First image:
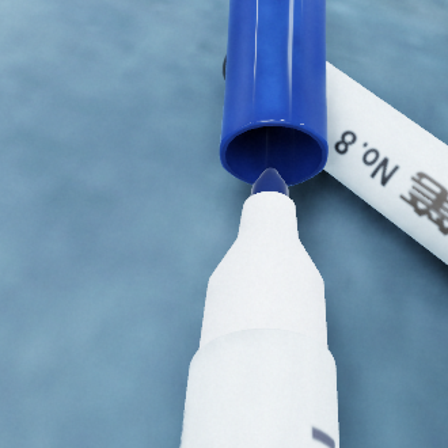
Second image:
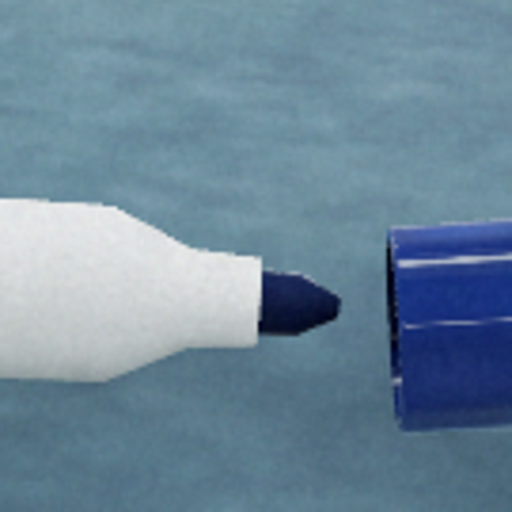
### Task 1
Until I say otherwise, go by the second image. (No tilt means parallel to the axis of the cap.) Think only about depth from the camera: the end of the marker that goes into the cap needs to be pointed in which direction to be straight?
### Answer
Toward the camera
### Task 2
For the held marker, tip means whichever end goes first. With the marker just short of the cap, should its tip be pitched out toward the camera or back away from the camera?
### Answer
Out toward the camera
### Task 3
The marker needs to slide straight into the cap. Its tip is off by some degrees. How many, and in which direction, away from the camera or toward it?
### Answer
2 degrees, away from the camera.
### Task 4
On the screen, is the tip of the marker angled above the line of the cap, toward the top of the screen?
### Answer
No
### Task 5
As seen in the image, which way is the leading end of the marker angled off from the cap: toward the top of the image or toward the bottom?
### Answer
bottom
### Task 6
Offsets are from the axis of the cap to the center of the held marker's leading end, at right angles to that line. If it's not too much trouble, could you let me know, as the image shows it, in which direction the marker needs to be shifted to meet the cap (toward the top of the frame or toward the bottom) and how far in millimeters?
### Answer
Toward the bottom of the frame, 2 mm
